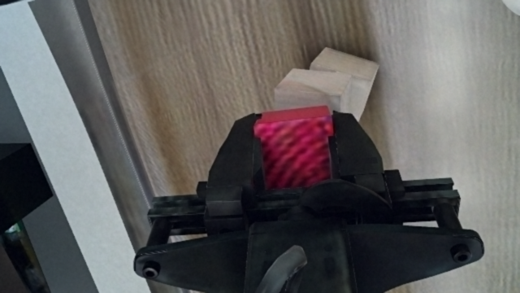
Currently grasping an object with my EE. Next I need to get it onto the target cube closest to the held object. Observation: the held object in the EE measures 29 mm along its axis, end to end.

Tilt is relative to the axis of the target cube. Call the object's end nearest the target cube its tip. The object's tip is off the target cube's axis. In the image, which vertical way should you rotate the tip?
Up
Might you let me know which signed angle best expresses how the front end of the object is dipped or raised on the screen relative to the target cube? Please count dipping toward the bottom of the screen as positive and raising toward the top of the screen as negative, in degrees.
+14°
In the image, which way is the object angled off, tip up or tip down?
Tip down
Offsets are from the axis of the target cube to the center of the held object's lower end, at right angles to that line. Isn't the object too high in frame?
No
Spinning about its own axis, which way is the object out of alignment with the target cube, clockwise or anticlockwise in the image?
It's out anticlockwise.
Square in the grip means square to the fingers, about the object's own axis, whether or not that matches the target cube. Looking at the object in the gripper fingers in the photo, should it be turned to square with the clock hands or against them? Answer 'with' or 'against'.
with
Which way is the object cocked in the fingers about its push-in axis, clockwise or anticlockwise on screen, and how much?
anticlockwise, 2°
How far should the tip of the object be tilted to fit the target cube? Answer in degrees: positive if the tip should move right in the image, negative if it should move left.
+14°
